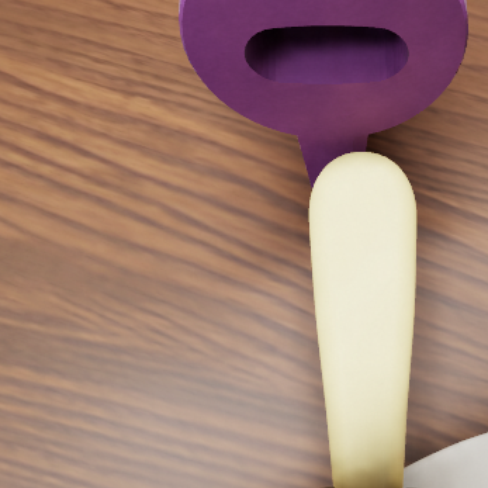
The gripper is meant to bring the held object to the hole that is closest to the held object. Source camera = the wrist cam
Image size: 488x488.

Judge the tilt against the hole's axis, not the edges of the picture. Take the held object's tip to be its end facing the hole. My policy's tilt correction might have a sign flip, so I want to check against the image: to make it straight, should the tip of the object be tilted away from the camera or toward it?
The tip should be tilted away from the camera.
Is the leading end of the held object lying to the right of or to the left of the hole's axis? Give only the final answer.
Right
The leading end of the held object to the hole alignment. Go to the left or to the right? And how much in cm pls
Left, 0.57 cm
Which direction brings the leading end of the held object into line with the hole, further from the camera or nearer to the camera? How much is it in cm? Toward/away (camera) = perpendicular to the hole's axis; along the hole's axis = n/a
Nearer, 2.49 cm
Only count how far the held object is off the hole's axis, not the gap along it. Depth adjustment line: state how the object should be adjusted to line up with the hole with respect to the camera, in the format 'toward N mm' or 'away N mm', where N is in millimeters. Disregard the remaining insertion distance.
toward 24.9 mm
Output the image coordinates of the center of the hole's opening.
[327, 56]
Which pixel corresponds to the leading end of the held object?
[361, 154]
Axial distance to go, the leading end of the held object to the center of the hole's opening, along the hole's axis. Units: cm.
0.22 cm
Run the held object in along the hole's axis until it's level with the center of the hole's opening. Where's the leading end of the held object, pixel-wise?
[360, 144]
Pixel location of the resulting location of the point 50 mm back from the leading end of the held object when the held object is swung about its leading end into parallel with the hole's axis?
[369, 389]
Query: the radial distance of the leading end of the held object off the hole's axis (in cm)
2.55 cm
